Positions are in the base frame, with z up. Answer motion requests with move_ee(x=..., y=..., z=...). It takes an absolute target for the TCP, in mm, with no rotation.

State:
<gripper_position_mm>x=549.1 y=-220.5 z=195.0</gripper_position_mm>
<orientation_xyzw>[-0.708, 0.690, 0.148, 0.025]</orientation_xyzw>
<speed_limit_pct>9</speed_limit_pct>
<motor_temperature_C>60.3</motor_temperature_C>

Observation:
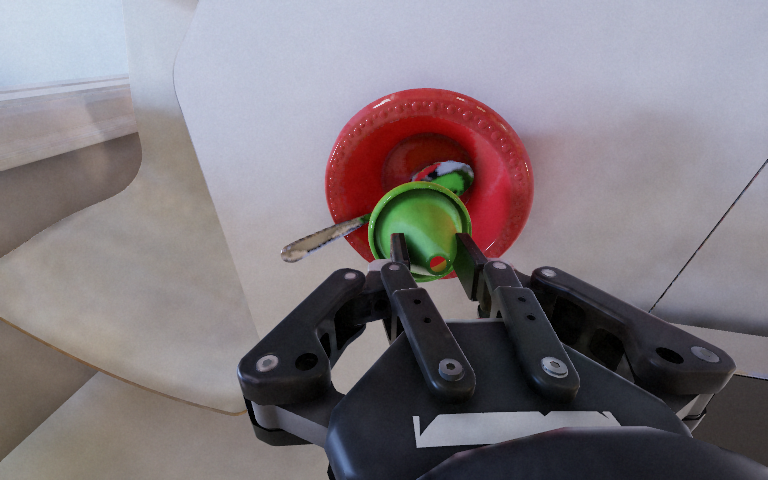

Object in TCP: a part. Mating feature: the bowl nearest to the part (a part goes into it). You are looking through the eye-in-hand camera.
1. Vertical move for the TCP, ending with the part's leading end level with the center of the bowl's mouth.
move_ee(x=549.1, y=-220.5, z=177.4)

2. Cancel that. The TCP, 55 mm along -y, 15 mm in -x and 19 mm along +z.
move_ee(x=534.1, y=-275.5, z=214.0)

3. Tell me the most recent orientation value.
[-0.708, 0.690, 0.148, 0.025]
